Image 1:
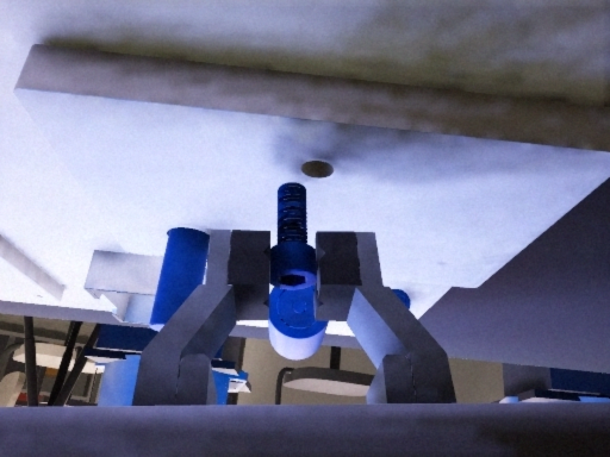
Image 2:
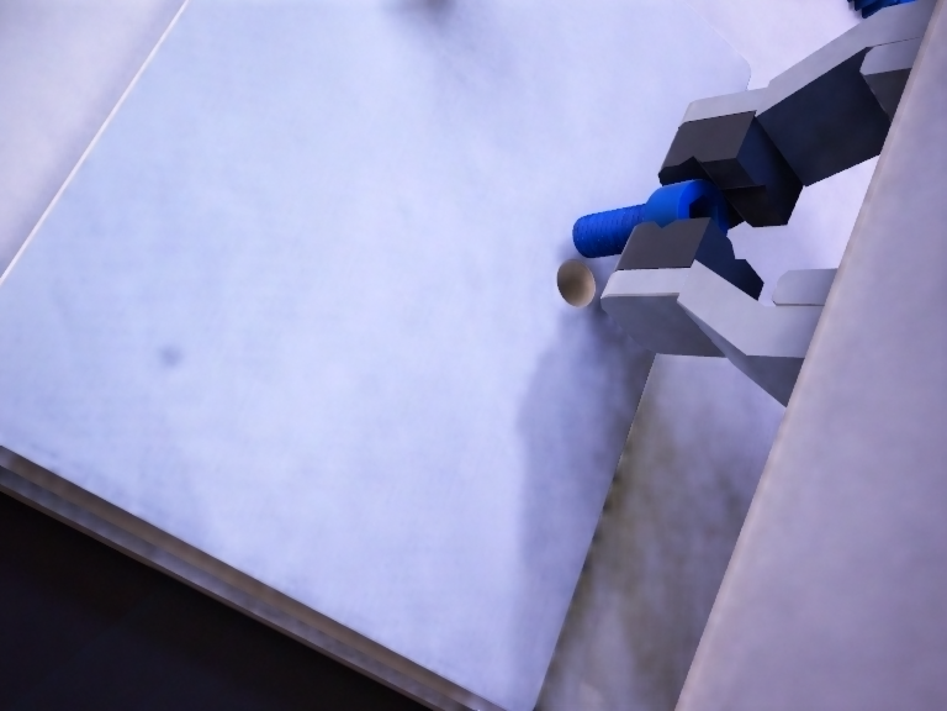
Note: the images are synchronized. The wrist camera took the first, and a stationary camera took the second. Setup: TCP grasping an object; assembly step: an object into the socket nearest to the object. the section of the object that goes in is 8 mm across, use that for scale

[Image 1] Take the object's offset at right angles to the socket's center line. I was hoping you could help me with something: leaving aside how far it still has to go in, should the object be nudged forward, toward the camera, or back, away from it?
forward

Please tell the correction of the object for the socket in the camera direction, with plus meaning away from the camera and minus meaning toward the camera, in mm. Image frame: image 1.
-4 mm

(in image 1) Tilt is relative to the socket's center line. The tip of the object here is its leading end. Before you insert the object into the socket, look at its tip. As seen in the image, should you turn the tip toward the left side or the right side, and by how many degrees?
The right side, 6 degrees

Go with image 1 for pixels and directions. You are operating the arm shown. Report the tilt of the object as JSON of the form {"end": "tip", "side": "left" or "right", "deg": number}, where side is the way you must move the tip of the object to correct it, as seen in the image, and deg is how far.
{"end": "tip", "side": "right", "deg": 6}

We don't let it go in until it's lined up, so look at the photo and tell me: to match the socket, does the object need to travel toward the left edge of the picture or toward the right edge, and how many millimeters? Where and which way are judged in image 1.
Toward the right edge, 7 mm

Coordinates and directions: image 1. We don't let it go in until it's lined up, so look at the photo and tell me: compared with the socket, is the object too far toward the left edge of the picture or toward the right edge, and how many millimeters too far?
Toward the left edge, 7 mm

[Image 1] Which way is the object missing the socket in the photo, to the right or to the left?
It's missing it to the left.

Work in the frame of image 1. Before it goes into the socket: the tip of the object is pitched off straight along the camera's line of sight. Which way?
Away from the lens
